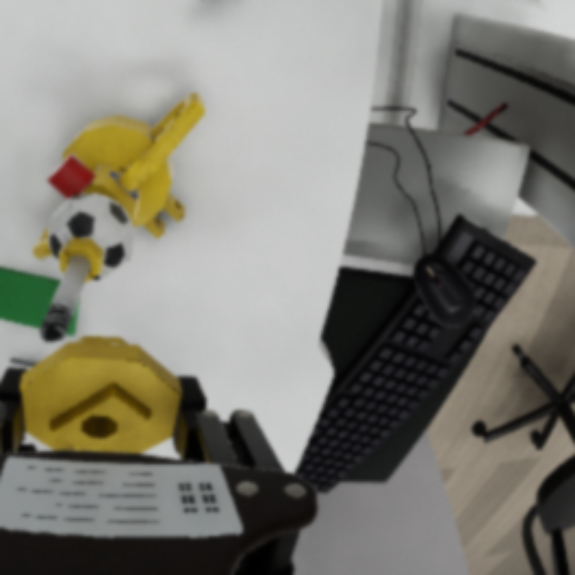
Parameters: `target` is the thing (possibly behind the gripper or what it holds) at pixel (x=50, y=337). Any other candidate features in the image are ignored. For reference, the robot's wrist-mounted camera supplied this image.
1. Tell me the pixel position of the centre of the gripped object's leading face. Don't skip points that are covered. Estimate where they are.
(100, 367)

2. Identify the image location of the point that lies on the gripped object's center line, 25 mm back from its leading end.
(99, 423)

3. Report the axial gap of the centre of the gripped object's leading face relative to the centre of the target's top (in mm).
18.8 mm

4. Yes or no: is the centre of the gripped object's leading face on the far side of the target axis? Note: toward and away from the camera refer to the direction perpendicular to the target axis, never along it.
No

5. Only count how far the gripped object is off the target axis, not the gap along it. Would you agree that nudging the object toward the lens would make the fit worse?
Yes

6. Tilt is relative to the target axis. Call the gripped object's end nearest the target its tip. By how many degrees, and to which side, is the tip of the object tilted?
9° to the left
